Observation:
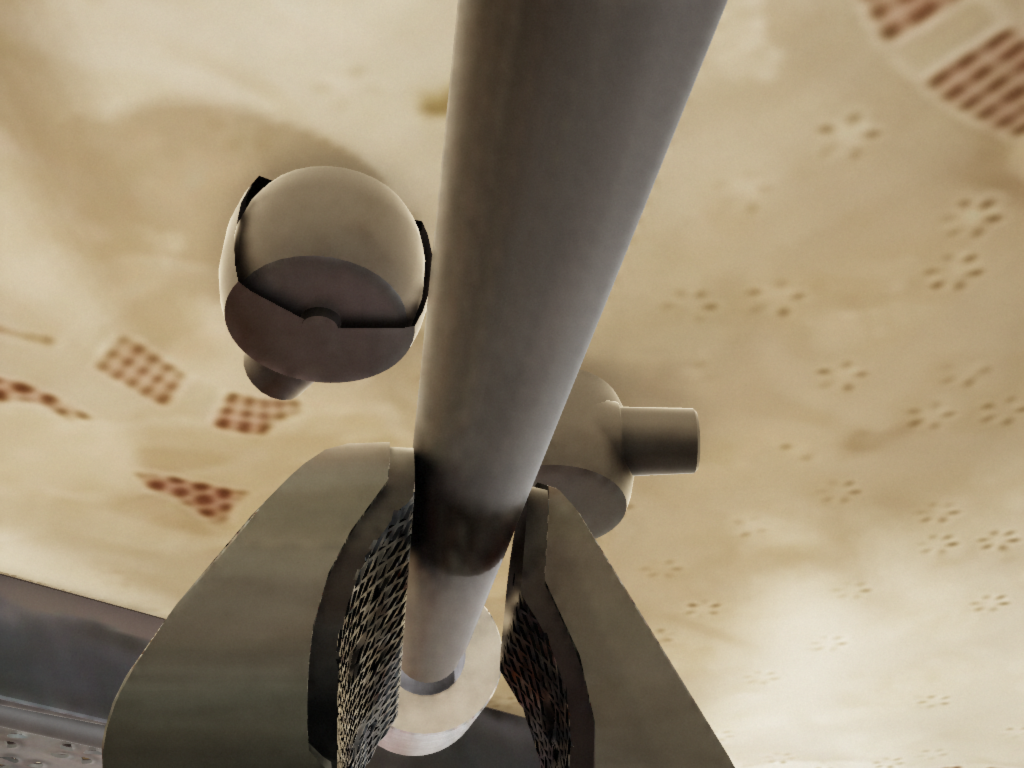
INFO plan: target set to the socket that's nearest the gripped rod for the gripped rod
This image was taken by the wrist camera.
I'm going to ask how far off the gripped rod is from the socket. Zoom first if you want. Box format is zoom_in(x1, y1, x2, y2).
zoom_in(340, 530, 540, 730)
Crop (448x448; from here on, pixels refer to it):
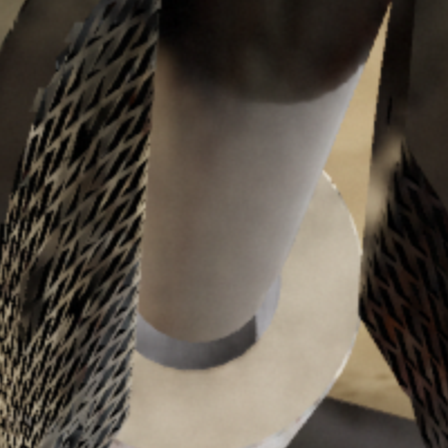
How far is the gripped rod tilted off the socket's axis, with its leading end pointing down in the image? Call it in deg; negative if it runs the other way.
1
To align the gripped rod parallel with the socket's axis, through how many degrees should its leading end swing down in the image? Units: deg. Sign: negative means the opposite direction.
-1
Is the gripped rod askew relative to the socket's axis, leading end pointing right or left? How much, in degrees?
Right, 1 deg
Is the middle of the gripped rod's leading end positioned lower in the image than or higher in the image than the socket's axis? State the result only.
Lower
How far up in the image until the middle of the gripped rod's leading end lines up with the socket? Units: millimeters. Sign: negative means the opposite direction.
2.5
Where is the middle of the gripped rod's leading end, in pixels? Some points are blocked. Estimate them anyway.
(197, 267)
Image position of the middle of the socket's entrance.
(192, 279)
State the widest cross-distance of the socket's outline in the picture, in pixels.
181 px
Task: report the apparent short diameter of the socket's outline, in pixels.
178 px
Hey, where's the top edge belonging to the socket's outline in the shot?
(194, 189)
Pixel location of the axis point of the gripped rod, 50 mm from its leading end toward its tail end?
(231, 129)
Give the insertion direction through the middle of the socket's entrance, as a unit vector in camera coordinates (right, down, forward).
[-0.13, 0.39, 0.91]
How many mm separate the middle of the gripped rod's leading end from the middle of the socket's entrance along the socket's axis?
Can't tell exactly when looking along the axis: about 7 to 34 mm. A side view would settle it.
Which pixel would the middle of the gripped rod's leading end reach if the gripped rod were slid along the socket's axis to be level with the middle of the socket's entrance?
(184, 306)
